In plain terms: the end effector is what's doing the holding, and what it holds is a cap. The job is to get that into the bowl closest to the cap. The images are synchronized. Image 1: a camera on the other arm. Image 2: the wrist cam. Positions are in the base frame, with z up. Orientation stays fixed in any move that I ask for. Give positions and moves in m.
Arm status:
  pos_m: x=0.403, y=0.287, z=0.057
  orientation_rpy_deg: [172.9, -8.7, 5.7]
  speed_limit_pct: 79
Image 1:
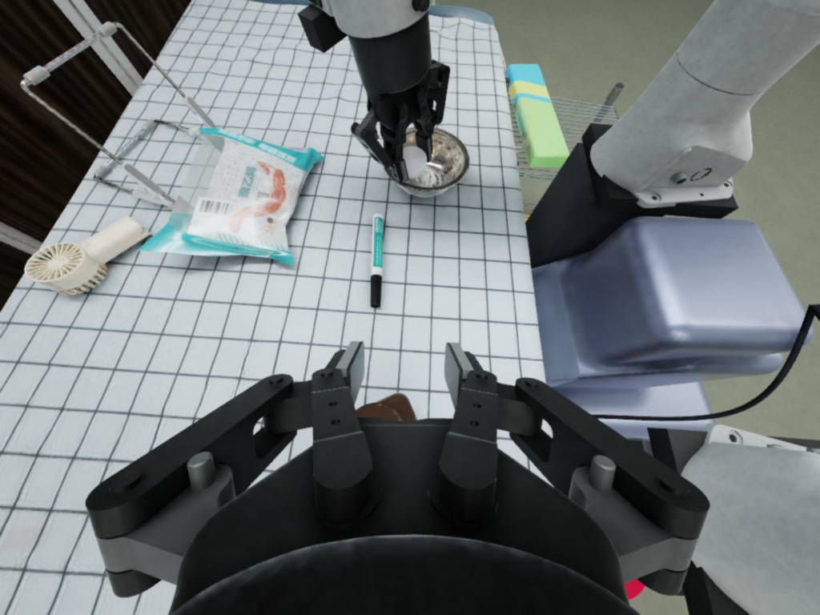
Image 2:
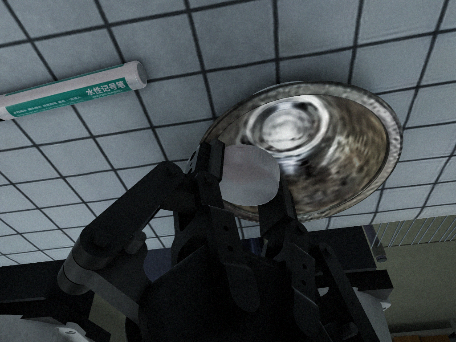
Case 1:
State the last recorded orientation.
[172.9, -8.7, 5.7]
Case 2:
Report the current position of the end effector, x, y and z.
x=0.403, y=0.287, z=0.057
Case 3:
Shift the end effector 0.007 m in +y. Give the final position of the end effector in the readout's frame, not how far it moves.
x=0.403, y=0.294, z=0.057
